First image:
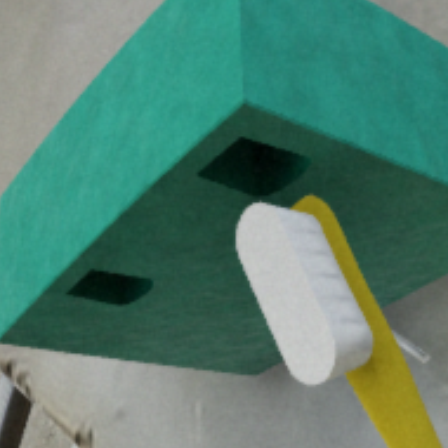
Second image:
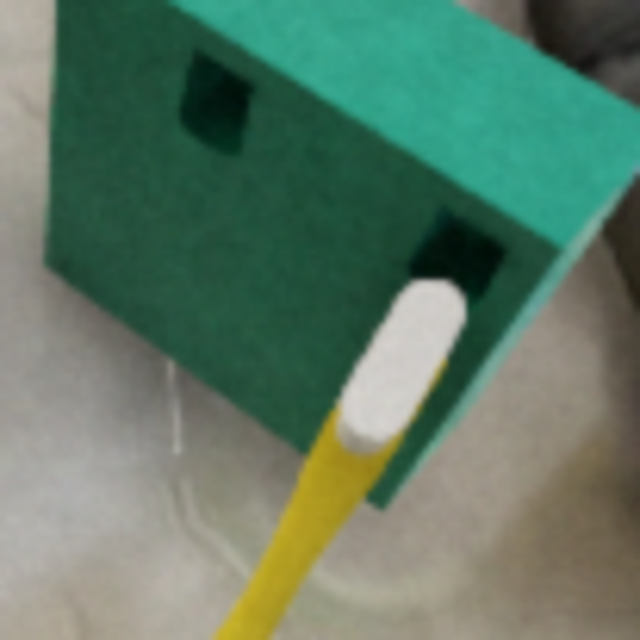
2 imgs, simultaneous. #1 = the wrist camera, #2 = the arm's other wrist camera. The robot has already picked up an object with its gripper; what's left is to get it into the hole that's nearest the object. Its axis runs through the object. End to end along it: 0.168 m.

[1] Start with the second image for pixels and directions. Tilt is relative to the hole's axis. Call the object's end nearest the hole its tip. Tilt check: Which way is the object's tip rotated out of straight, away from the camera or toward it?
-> The tip is rotated 12° toward the camera.
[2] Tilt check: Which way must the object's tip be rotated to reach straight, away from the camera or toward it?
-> The tip must be rotated 12° away from the camera.
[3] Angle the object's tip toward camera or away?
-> away
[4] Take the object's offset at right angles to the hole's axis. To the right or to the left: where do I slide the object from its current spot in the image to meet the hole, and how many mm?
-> To the left, 2.4 mm
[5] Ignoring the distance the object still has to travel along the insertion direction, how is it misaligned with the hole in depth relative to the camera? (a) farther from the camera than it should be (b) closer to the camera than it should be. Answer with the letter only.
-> a
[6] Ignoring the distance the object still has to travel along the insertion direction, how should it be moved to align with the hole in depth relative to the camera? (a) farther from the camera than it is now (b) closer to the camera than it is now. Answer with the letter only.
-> b
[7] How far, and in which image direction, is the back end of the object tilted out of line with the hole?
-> 12° to the right
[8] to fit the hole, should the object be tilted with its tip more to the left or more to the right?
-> right
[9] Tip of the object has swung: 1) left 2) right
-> 1
